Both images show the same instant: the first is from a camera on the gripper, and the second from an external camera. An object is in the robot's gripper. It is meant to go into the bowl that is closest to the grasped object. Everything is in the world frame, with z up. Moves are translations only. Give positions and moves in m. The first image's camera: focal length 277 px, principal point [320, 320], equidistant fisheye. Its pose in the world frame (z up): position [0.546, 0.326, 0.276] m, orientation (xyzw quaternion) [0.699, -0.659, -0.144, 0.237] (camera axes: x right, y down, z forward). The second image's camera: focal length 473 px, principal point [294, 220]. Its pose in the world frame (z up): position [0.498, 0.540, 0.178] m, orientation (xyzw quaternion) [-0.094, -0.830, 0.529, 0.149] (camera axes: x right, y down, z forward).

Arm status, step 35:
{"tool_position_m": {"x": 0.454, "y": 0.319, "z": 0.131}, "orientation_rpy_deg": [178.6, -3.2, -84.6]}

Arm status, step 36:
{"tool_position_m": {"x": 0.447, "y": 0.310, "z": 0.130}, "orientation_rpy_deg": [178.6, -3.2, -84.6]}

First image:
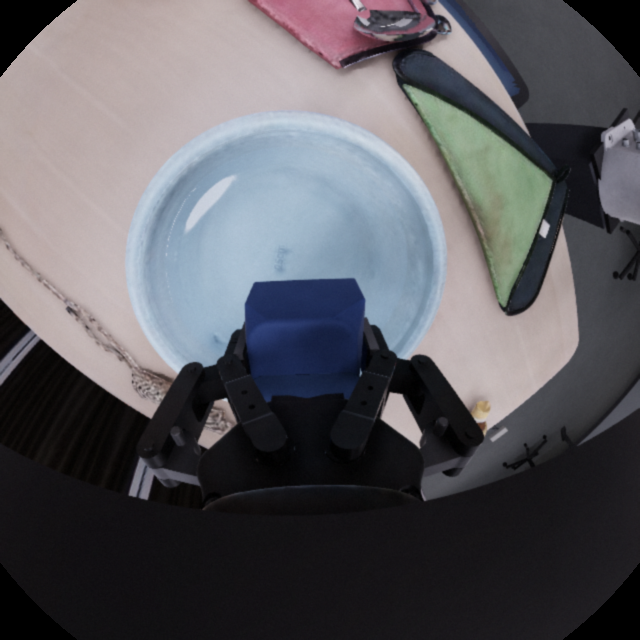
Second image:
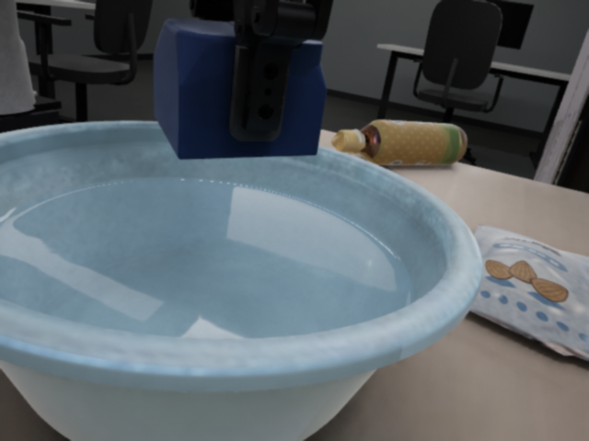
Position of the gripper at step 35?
{"x": 0.454, "y": 0.319, "z": 0.131}
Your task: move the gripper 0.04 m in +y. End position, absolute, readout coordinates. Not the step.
{"x": 0.447, "y": 0.350, "z": 0.130}
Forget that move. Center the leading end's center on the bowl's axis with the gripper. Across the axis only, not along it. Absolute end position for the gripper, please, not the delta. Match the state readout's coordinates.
{"x": 0.457, "y": 0.323, "z": 0.130}
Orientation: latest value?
[178.6, -3.2, -84.6]
